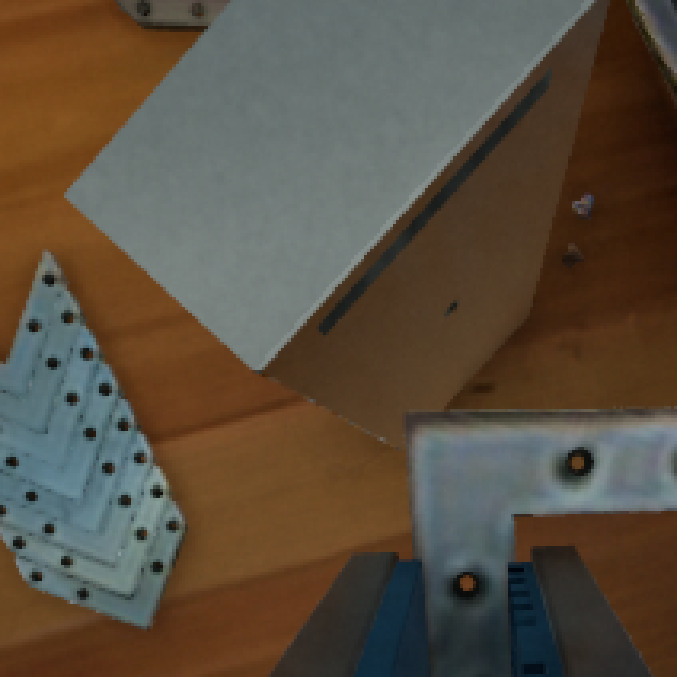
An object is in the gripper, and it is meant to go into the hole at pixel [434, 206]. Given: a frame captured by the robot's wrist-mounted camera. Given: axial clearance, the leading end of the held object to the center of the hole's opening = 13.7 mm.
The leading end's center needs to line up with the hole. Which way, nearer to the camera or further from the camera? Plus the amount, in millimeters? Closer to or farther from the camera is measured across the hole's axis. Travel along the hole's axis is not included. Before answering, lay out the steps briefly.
Leading end at (403, 412), hole at (434, 206)
Gap along the axis ≈ 13.7 mm
Pushed straight in, it lands at (314, 326)
Its miss has a component of 15.6 px nearer to the camera
Scale that way ≈ 3.05 px/mm
Offset = 15.6 / 3.05 = 5.1 mm
=> Further, 5.1 mm

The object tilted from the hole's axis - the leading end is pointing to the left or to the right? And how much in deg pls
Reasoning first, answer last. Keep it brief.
Leading end at (403, 412)
30 mm back along its center line: (577, 575)
If it were straight, that would be at (575, 577)
The difference has a component of 3.1 px to the right
At about 7.47 px/mm, that's 3.1 / 7.47 = 0.4 mm
Its rear end leans asin(0.4 / 30) = 1° that way, so its leading end points to the left
=> Left, 1°

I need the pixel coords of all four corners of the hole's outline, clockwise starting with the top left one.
(552, 65), (549, 87), (324, 336), (316, 327)

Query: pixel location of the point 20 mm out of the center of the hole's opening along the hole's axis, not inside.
(552, 332)

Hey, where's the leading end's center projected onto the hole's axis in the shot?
(516, 294)
